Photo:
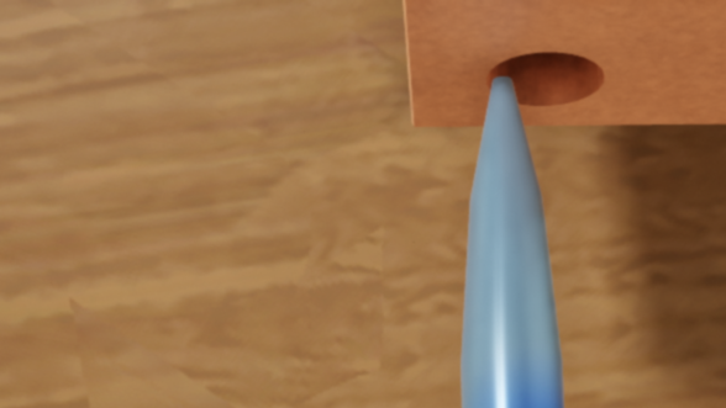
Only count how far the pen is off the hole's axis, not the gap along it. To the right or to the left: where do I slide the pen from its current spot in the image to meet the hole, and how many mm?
To the right, 4 mm
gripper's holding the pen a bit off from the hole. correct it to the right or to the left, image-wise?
to the right
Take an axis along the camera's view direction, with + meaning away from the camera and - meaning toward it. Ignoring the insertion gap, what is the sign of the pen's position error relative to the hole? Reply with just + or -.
-
